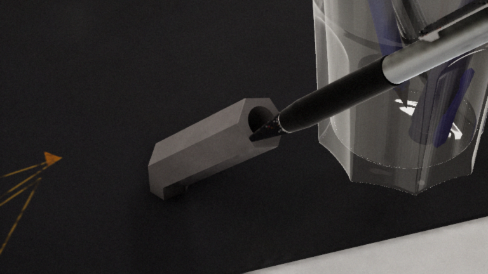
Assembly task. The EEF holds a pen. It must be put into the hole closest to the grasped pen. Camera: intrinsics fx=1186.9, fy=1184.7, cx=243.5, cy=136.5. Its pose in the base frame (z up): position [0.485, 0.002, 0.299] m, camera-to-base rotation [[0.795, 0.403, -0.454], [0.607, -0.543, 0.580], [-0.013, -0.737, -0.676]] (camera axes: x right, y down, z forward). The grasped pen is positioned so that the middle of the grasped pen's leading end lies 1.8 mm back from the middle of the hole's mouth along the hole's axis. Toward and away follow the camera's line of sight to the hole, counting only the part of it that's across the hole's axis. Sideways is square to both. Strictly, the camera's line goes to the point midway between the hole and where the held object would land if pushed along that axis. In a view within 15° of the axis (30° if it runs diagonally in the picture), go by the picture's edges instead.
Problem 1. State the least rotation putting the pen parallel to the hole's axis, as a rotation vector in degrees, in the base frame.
[0, 1, 0]
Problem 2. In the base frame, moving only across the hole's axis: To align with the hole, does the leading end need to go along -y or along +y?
+y
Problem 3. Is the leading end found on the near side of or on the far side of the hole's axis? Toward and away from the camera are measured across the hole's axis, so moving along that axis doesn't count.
near side
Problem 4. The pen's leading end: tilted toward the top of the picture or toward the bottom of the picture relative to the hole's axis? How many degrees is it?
down, 1°
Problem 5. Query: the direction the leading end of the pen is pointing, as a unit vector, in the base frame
[-0.68, 0.00, -0.73]
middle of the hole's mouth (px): [262, 122]
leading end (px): [251, 138]
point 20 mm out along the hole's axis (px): [299, 104]
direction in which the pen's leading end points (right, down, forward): [-0.54, 0.26, 0.80]
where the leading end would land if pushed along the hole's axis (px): [248, 140]
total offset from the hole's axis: 8.3 mm
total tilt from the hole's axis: 1°
